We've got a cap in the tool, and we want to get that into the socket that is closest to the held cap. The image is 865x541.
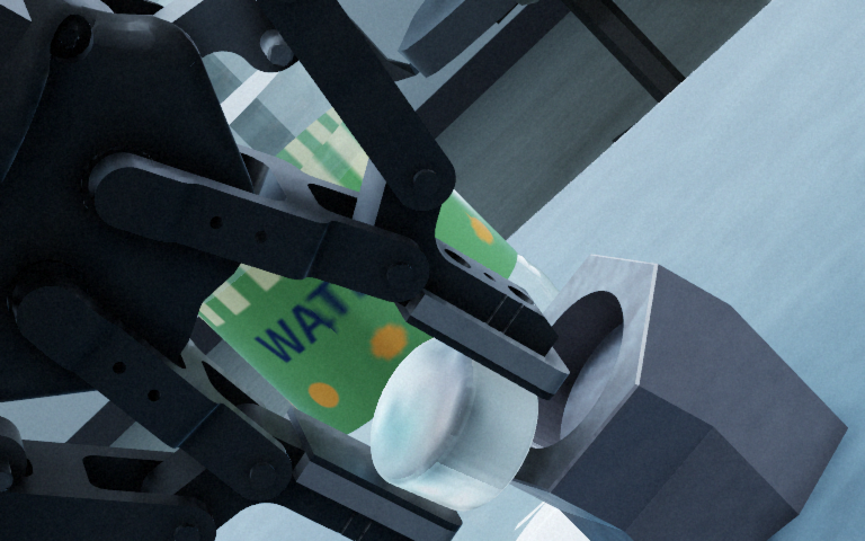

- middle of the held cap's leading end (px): x=489, y=439
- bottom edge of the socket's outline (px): x=528, y=446
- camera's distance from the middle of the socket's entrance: 59.9 cm
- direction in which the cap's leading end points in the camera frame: [0.76, 0.39, 0.51]
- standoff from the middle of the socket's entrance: 12.1 mm
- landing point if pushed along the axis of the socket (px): x=537, y=464
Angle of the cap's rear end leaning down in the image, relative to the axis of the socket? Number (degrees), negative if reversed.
1.4
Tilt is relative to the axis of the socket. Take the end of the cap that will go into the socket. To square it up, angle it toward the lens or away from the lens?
Toward the lens
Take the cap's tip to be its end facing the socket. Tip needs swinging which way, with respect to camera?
Toward the camera.
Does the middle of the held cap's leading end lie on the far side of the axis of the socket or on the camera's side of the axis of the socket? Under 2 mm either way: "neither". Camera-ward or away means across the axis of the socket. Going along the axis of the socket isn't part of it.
camera's side
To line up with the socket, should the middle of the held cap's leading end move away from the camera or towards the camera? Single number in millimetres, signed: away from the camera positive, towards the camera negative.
7.4
